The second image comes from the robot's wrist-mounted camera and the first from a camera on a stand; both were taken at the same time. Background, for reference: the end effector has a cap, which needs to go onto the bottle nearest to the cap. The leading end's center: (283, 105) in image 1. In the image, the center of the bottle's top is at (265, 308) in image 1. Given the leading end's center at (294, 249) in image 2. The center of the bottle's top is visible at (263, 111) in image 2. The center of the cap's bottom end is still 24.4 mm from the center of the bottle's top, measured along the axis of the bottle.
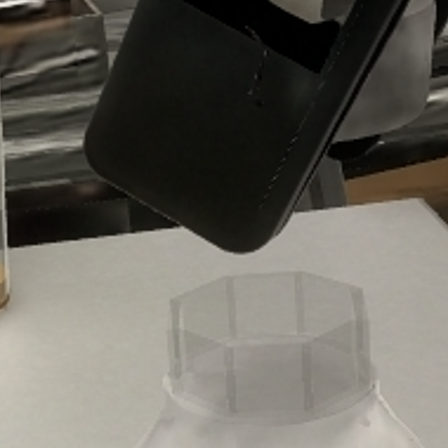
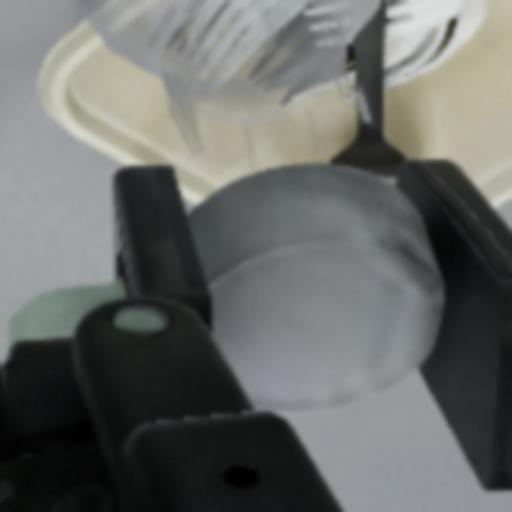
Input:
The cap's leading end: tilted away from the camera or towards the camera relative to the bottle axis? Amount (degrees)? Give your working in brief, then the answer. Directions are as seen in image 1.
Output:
If it were straight, the cap would be seen about 75° from end-on
It's seen about 73° from end-on
Its rear end leans 75 - 73 = 2° towards the camera, so its leading end points away from the camera
Answer: 2° away
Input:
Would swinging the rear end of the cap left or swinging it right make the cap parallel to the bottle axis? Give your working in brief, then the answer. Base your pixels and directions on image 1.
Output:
Leading end at (283, 105)
10 mm back along its center line: (287, 14)
If it were straight, that would be at (279, 14)
The difference has a component of 7.9 px right
At about 9.75 px/mm, that's 7.9 / 9.75 = 0.8 mm
Its rear end leans asin(0.8 / 10) = 5° that way, so its leading end points left
Answer: left
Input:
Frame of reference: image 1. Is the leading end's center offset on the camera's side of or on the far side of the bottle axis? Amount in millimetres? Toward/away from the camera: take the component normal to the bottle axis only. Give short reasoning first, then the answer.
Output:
Image 1: leading end at (283, 105), bottle at (265, 308)
Image 2: leading end at (294, 249), bottle at (263, 111)
Let g be the gap along the axis, d the offset away from image 1's camera, and s the offset to the right in image 1
s ≈ 3.2 mm
In image 1 it looks 22.0 mm out along the axis: 0.92 g + 0.4 d = 22.0
In image 2 it looks 0.3 mm across the axis (right is positive): -0.99 d - 0.15 s = 0.3
Solving: g = 24.3 mm, d = -0.8 mm
Answer: 0.8 mm to the camera's side
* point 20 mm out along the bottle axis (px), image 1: (256, 144)
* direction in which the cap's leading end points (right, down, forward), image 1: [0.07, 0.90, 0.43]
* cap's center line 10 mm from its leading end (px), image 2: (310, 319)
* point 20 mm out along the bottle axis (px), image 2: (288, 236)
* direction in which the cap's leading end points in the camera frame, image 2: [-0.04, -0.63, 0.78]
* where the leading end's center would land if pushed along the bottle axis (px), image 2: (262, 94)
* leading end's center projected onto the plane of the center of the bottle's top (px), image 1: (293, 310)
